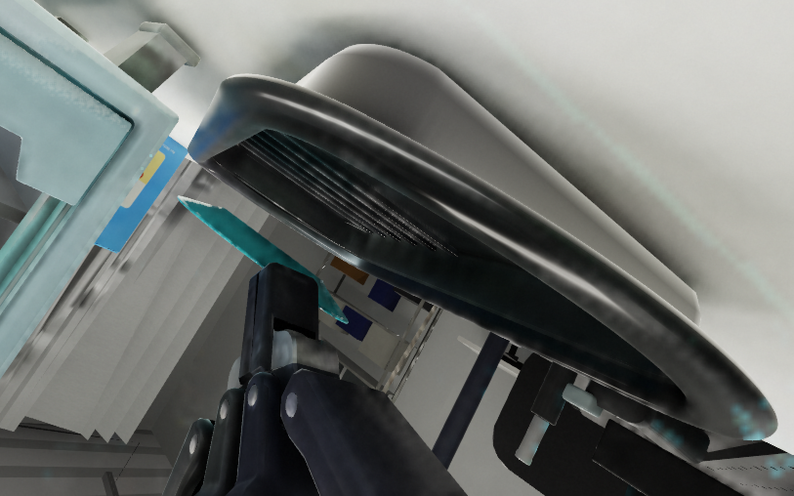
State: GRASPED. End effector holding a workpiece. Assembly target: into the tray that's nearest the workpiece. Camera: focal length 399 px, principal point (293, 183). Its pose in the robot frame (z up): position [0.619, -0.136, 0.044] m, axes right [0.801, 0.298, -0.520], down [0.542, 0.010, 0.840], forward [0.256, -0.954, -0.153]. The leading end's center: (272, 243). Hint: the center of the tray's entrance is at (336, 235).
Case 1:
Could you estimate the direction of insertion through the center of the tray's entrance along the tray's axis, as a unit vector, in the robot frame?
[0.00, 0.00, -1.00]
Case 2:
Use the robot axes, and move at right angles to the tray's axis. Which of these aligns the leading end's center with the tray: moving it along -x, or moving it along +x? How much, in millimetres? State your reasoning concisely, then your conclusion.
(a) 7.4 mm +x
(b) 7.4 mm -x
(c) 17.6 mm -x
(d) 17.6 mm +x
Move right ≈ 23.5 mm, along [0.94, 0.35, 0.00]
Move to the far side ≈ -12.8 mm, along [0.35, -0.94, 0.00]
x: 23.5 × 0.94 + -12.8 × 0.35 = 17.6 mm
So: d
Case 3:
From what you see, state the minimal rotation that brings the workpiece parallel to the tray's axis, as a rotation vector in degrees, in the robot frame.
[-1, 5, 0]
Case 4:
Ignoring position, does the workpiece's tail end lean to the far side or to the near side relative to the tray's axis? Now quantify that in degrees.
0°
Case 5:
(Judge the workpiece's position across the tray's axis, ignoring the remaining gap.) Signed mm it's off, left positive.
23.5 mm
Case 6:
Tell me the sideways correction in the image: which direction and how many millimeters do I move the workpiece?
Right, 23.5 mm
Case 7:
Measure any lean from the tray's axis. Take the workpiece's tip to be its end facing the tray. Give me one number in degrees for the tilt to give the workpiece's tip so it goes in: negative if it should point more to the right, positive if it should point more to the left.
+5°
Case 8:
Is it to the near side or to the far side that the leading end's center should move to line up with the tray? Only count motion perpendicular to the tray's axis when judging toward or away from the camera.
near side
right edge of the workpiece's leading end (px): (327, 284)
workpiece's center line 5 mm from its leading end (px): (266, 252)
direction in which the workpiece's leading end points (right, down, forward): [0.59, -0.79, 0.15]
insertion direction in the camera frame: [0.52, -0.84, 0.15]
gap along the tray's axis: 18.5 mm
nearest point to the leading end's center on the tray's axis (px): (316, 270)
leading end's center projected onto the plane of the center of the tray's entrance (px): (292, 211)
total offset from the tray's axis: 26.7 mm
